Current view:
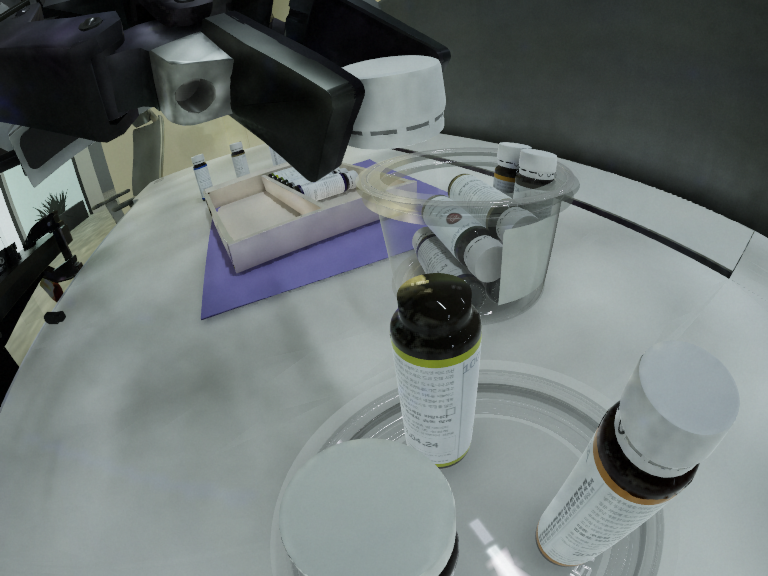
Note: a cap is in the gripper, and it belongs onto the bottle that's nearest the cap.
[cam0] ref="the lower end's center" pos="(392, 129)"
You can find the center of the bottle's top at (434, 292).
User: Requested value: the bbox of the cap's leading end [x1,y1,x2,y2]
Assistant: [342, 112, 444, 150]
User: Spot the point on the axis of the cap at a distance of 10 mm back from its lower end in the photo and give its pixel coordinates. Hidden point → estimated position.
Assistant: (385, 82)
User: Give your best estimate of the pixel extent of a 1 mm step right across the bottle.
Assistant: 4.1
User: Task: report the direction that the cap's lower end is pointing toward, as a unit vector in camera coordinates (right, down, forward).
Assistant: [0.15, 0.68, 0.72]
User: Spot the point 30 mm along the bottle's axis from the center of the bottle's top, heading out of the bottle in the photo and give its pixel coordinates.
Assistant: (425, 169)
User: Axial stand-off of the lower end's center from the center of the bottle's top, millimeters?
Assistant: 38.7 mm
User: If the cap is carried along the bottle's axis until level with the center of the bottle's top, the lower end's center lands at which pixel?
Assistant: (410, 289)
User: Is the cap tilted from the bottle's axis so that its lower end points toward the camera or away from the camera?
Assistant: Away
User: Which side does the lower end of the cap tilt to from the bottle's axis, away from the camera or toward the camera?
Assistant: Away
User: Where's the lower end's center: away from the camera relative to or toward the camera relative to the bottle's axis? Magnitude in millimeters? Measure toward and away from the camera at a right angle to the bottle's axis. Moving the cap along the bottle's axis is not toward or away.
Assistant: Away, 2.0 mm
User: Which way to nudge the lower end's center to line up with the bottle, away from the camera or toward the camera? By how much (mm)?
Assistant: Toward, 2.0 mm
